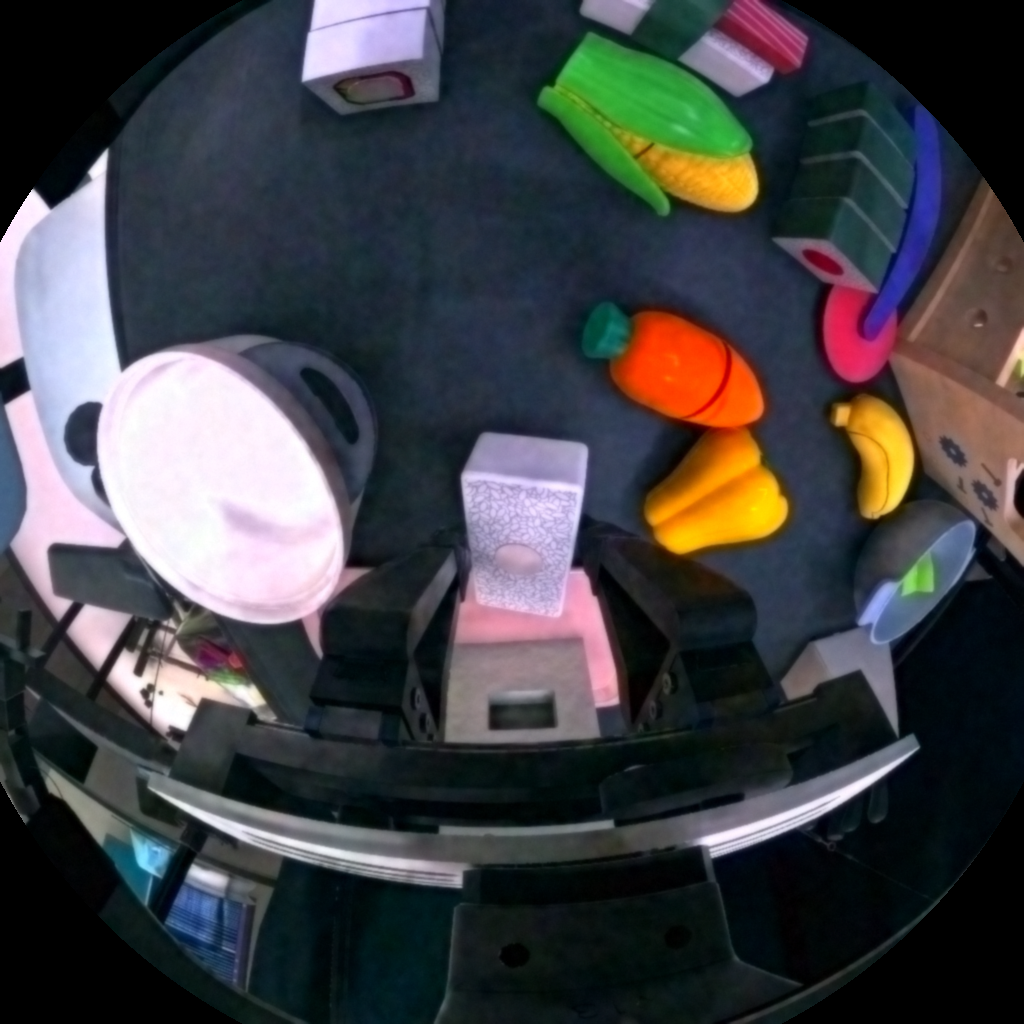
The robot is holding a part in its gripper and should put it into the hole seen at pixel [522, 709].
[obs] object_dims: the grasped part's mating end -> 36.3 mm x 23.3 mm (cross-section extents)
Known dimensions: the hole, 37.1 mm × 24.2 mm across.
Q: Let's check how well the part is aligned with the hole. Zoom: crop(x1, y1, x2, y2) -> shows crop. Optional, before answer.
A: crop(310, 350, 760, 800)
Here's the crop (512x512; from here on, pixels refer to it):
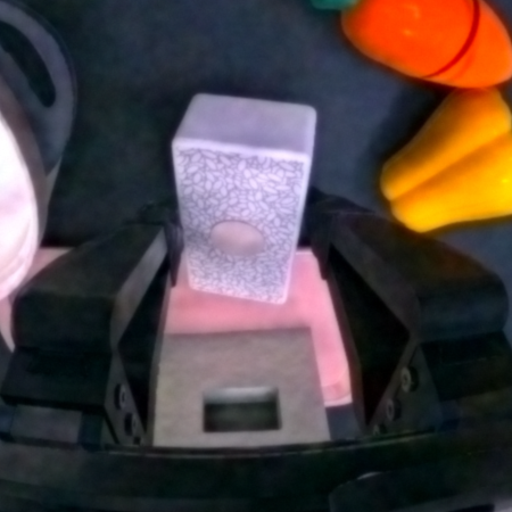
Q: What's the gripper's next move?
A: Tilt the part's rear end 10 degrees farther from the camera, pivoting on its leading end. Roll it 13 degrees counterclockwise, as seen from its rear end. Move the part 19 mm closer to the camera. Then guide it straight in.
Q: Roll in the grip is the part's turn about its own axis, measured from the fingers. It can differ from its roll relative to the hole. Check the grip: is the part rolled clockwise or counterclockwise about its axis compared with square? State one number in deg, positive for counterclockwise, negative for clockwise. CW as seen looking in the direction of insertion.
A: -13
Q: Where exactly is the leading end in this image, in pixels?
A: [242, 272]
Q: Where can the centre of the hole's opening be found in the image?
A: [241, 409]
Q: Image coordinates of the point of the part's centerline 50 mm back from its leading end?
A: [244, 177]
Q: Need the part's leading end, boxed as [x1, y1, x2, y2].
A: [189, 242, 292, 306]
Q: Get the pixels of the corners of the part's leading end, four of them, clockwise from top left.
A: [204, 242], [292, 255], [284, 306], [189, 290]
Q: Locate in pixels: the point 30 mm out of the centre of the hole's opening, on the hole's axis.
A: [241, 378]
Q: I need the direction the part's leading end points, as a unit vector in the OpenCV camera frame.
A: [0.01, 0.71, 0.70]
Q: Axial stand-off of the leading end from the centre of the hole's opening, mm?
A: 76 mm
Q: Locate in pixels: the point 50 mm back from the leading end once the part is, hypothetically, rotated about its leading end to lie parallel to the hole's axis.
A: [243, 159]
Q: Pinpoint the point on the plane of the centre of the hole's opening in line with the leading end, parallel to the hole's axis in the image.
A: [241, 377]
